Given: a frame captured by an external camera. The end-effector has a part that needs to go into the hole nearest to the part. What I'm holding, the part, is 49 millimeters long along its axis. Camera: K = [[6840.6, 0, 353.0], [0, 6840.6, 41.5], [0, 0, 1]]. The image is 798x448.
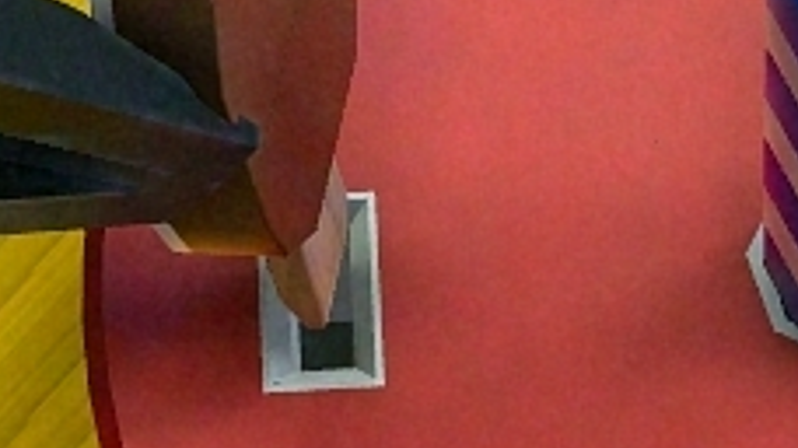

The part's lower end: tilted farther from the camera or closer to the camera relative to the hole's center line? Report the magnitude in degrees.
Closer, 14°

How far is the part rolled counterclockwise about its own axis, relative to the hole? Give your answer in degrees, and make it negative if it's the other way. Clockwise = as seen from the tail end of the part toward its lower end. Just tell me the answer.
-12

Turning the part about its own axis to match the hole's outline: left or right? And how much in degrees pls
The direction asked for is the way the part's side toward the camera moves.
Right, 12°

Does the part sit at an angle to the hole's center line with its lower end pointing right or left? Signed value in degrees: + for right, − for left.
7

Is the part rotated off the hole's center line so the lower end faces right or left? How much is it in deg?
Right, 7°
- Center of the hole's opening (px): (319, 291)
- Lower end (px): (326, 283)
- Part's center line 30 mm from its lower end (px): (233, 13)
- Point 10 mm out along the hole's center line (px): (312, 233)
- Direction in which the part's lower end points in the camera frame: [0.19, 0.59, 0.78]
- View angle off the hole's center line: 22°
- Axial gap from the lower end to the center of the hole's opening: 2.7 mm
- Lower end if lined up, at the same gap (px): (317, 276)
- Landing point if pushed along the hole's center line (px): (328, 298)
